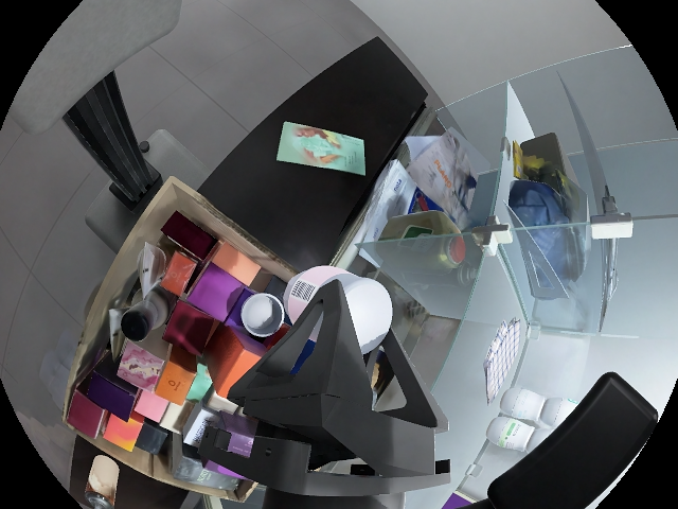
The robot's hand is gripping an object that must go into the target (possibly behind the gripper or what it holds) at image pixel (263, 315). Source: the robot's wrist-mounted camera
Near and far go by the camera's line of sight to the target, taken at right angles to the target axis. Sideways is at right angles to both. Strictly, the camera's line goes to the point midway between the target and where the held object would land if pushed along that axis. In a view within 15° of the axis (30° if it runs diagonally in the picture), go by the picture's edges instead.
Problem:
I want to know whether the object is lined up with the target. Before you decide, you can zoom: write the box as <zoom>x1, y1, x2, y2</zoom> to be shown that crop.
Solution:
<zoom>230, 200, 410, 380</zoom>
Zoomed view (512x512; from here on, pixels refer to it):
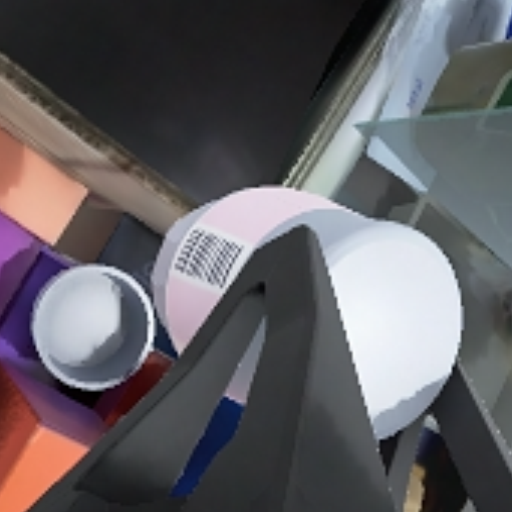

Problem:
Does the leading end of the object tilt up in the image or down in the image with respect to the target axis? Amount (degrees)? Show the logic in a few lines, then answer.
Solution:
Leading end at (227, 278)
50 mm back along its center line: (321, 315)
If it were straight, that would be at (325, 306)
The difference has a component of 9.8 px down in the image
At about 4.46 px/mm, that's 9.8 / 4.46 = 2.2 mm
Its tail end leans asin(2.2 / 50) = 3° that way, so its leading end points up in the image
Answer: up, 3°
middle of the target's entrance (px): (96, 328)

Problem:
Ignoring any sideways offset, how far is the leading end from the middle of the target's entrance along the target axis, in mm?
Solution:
Hard to tell at this size: probably 85 to 116 mm. A closer look would help.
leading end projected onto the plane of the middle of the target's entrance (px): (117, 244)
